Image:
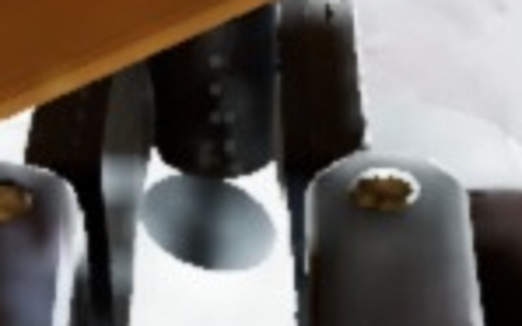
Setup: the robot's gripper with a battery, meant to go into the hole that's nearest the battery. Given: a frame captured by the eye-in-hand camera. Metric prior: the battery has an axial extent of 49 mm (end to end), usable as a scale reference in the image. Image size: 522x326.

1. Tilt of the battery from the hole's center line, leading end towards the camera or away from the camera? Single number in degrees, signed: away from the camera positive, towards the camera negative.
-3
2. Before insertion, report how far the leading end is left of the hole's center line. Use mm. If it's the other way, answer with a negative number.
0.5
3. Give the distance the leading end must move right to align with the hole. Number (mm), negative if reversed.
0.5
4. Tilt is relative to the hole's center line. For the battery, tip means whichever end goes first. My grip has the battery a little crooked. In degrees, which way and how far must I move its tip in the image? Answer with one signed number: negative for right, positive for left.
15°
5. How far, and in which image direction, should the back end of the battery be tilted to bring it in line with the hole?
15° to the right
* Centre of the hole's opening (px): (207, 221)
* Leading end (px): (218, 156)
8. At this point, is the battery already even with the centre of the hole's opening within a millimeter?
No
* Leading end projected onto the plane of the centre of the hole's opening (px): (203, 220)
